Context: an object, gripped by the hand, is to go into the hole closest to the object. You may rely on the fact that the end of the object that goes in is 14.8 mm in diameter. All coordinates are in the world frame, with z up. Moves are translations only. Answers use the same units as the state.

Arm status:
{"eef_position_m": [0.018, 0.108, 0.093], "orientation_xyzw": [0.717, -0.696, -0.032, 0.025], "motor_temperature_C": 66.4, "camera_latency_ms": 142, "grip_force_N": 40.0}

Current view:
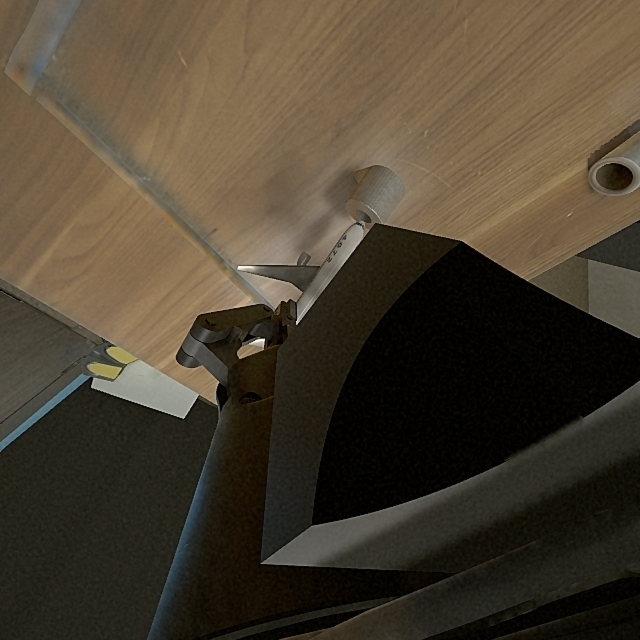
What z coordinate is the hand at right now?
0.093 m
